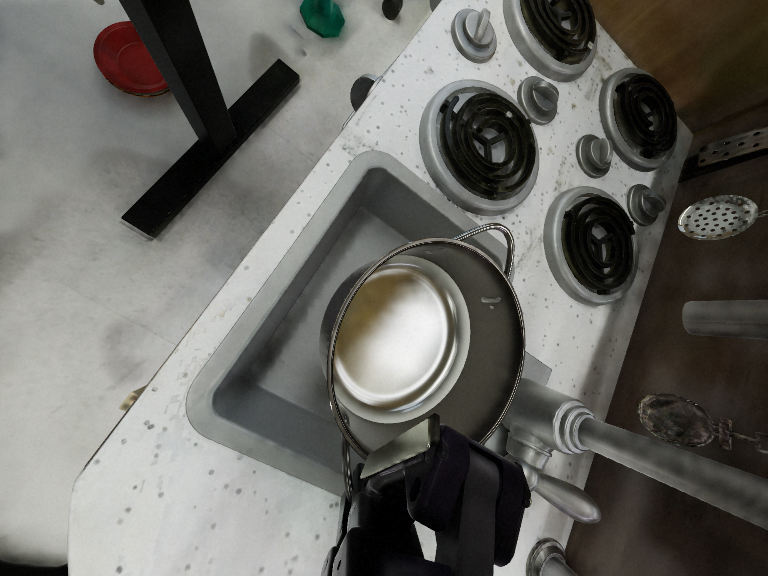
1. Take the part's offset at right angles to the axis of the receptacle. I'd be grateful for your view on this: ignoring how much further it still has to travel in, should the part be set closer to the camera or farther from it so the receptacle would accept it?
closer

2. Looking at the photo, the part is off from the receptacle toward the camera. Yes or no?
No

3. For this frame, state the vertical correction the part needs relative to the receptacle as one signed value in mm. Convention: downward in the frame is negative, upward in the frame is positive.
+8 mm

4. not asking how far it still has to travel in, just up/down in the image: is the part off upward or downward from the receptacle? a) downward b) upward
a

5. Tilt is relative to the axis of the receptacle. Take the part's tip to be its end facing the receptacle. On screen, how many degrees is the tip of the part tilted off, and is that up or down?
5.1°, up

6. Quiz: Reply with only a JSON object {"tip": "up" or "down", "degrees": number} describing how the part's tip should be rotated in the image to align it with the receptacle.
{"tip": "down", "degrees": 5.1}

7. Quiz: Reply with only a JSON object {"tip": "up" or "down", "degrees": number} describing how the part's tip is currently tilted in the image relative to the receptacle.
{"tip": "up", "degrees": 5.1}

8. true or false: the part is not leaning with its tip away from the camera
true

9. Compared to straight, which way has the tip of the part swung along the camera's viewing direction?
Toward the camera
